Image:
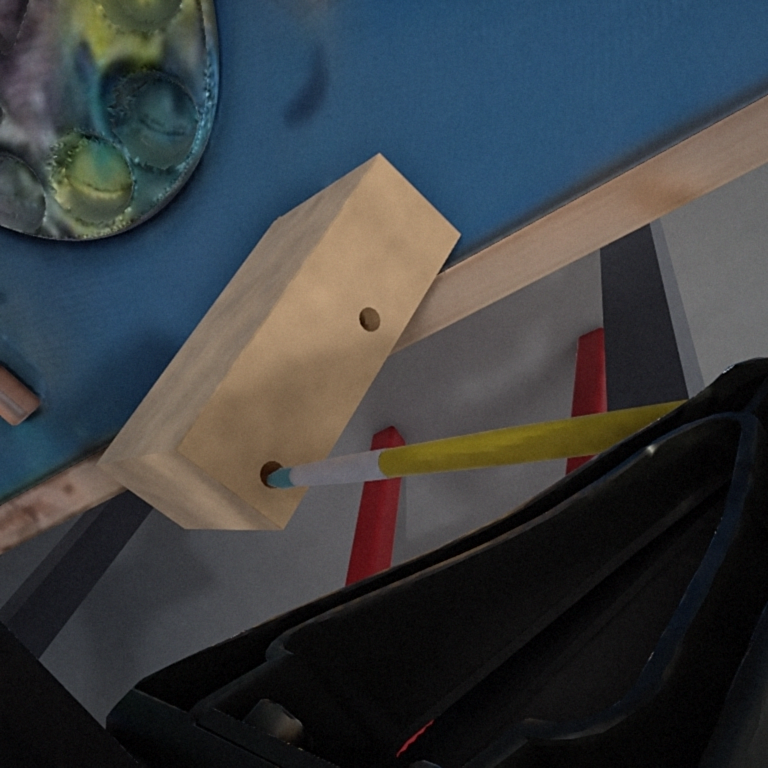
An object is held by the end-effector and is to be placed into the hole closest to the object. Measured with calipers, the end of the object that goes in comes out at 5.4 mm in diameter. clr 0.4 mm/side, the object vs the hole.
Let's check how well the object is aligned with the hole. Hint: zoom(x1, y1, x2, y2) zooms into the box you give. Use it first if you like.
zoom(210, 410, 330, 530)
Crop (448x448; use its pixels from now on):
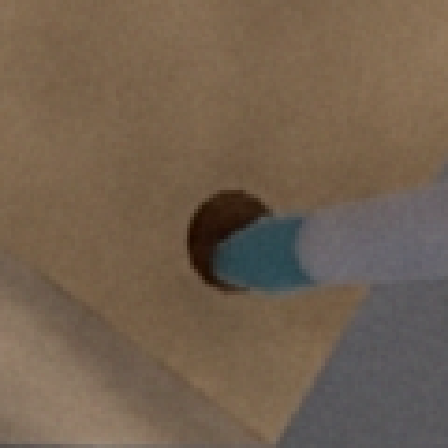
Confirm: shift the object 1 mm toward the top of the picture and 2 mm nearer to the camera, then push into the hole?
No. That move goes the wrong way. Tilt the object's tail end 4° nearer to the camera, pivoting on its leading end. Shift the object 1 mm toward the top of the picture and 2 mm further from the camera. Then guide it straight in.
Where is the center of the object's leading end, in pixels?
(223, 262)
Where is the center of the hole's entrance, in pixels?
(233, 241)
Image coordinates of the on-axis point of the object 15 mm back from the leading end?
(357, 243)
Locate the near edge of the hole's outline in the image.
(185, 246)
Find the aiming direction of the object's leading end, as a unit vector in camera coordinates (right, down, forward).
[-0.59, 0.16, 0.79]
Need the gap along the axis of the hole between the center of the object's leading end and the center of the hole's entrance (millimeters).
3 mm
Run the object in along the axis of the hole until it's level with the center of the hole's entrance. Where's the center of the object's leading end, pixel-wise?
(201, 264)
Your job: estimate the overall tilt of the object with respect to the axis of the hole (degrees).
4°
